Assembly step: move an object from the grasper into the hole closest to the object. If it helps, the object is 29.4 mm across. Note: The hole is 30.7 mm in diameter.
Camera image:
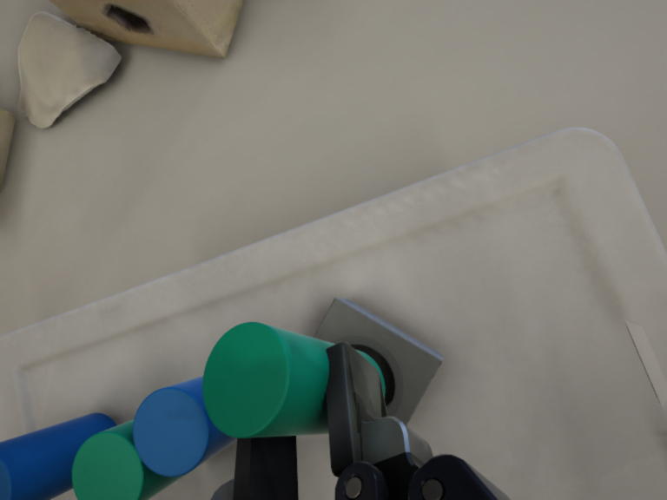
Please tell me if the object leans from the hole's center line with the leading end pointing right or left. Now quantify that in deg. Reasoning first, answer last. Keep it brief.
Leading end at (349, 390)
50 mm back along its center line: (264, 380)
If it were straight, that would be at (311, 422)
The difference has a component of 51.6 px left
At about 3.53 px/mm, that's 51.6 / 3.53 = 14.6 mm
Its tail end leans asin(14.6 / 50) = 17° that way, so its leading end points right
=> Right, 17°

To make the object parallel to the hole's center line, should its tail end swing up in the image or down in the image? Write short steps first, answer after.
Leading end at (349, 390)
50 mm back along its center line: (264, 380)
If it were straight, that would be at (311, 422)
The difference has a component of 37.4 px up in the image
At about 3.85 px/mm, that's 37.4 / 3.85 = 9.7 mm
Its tail end leans asin(9.7 / 50) = 11° that way, so its leading end points down in the image
=> Down
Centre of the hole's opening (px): (355, 384)
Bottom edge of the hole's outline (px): (355, 424)
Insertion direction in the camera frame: [0.23, 0.13, 0.96]
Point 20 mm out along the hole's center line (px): (345, 392)
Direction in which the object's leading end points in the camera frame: [0.50, 0.31, 0.81]
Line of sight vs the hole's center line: 14°

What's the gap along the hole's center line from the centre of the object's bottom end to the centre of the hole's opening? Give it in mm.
Hard to tell from nearly end-on: about 3 to 23 mm. A side view would settle it.
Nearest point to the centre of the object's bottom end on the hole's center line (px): (349, 389)
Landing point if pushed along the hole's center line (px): (355, 384)
